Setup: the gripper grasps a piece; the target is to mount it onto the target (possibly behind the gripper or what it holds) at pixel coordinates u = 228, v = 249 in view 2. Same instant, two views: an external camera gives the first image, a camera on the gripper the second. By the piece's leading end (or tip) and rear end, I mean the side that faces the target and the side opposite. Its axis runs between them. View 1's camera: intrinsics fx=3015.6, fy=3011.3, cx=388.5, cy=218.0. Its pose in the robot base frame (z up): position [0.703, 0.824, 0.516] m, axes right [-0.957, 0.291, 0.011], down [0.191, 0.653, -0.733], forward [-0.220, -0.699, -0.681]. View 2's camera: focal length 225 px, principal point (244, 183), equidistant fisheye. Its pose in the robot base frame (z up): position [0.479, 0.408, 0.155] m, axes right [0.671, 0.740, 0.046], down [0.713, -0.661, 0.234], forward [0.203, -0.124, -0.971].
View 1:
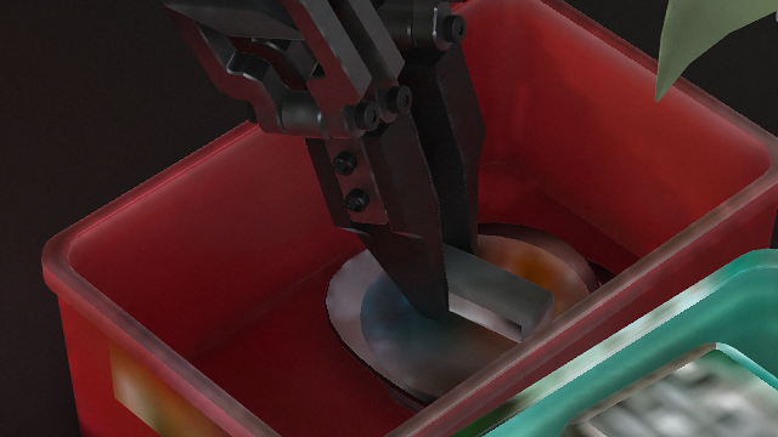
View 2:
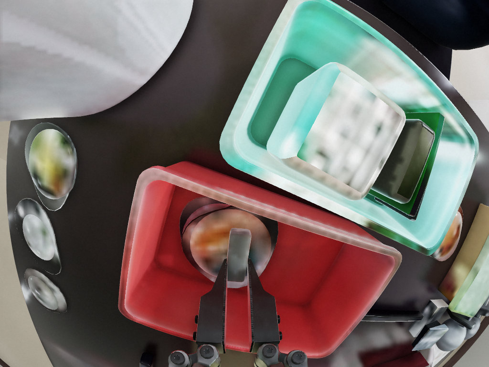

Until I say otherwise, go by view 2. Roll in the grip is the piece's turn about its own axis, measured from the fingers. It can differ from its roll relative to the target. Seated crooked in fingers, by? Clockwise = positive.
+5.6°
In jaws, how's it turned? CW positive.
+5.6°
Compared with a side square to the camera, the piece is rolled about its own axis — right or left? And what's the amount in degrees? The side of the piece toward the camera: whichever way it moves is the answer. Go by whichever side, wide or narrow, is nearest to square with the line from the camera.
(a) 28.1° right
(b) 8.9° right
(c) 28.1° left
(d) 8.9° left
b
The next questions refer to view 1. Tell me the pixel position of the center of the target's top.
(482, 301)
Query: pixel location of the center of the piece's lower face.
(474, 303)
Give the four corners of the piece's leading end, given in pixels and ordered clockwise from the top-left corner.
(422, 257), (554, 318), (527, 350), (394, 288)
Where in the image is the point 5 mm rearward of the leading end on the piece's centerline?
(475, 287)
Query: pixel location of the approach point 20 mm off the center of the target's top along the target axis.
(485, 239)
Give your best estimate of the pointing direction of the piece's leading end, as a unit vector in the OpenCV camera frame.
[-0.03, 0.72, 0.69]
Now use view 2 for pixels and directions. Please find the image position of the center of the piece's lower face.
(237, 252)
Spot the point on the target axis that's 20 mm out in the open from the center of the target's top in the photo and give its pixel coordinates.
(227, 266)
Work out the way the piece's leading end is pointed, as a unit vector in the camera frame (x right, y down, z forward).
[-0.05, -0.22, 0.98]
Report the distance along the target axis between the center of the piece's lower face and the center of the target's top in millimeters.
5.1 mm
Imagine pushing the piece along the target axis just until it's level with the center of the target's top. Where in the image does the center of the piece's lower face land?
(237, 248)
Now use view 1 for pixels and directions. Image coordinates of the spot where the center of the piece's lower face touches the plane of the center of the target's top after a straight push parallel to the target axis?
(473, 318)
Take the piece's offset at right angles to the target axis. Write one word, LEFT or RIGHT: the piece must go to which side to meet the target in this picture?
RIGHT
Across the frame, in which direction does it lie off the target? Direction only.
left
